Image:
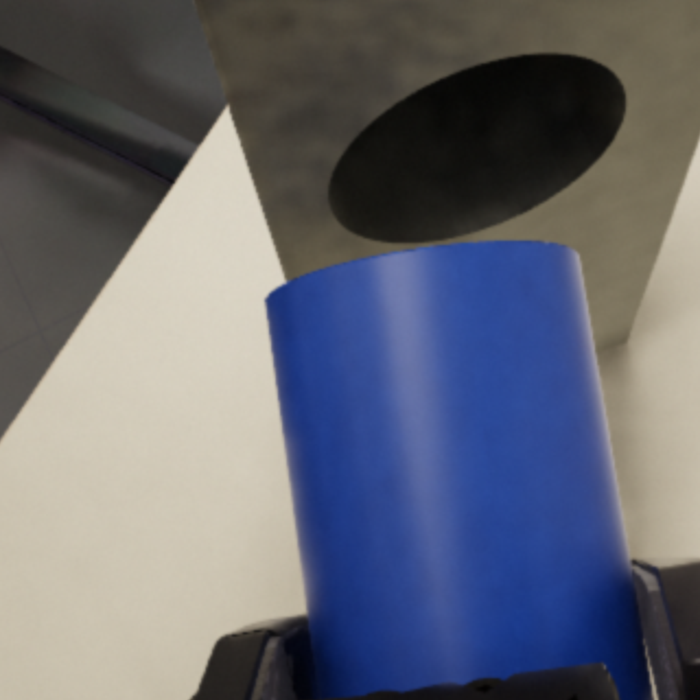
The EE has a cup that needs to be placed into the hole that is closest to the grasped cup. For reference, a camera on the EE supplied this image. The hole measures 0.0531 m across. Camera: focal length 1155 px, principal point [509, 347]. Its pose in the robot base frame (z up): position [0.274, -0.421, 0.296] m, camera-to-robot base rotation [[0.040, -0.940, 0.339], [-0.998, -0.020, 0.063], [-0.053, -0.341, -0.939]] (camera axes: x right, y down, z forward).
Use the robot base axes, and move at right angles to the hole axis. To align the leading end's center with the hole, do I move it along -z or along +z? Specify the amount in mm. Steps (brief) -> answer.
Move right ≈ 16.1 mm, along [0.39, -0.92, 0.07]
Move to the far side ≈ 5.1 mm, along [0.03, -0.07, -1.00]
z: 16.1 × 0.07 + 5.1 × -1.0 = -4.0 mm
Answer: 4.0 mm -z
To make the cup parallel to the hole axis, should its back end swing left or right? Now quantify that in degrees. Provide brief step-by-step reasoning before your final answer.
Leading end at [423, 281]
50 mm back along its center line: [471, 597]
If it were straight, that would be at [536, 576]
The difference has a component of 72.9 px left
At about 6.7 px/mm, that's 72.9 / 6.7 = 10.9 mm
Its back end leans asin(10.9 / 50) = 13° that way, so its leading end points right
Answer: 13° right
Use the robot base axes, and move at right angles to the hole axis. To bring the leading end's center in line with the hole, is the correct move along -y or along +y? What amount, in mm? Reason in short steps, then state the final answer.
Move right ≈ 16.1 mm, along [0.39, -0.92, 0.07]
Move to the far side ≈ 5.1 mm, along [0.03, -0.07, -1.00]
y: 16.1 × -0.92 + 5.1 × -0.07 = -15.2 mm
Answer: 15.2 mm -y
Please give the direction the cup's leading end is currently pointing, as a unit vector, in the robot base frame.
[0.96, 0.18, 0.23]
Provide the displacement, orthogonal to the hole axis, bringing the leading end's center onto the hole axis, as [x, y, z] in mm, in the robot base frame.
[6.4, -15.1, -3.9]
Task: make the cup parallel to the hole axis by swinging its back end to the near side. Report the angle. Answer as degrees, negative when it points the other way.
+13
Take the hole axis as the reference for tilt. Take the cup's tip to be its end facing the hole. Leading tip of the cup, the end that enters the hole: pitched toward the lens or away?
Toward the lens
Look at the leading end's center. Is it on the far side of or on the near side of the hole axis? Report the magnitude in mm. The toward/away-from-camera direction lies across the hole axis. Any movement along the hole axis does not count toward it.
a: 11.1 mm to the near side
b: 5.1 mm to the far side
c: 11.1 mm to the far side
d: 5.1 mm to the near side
d
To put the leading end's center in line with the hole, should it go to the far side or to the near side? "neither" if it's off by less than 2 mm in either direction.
Far side
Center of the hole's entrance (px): [480, 158]
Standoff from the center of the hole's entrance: 19.6 mm
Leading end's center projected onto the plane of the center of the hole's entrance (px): [385, 179]
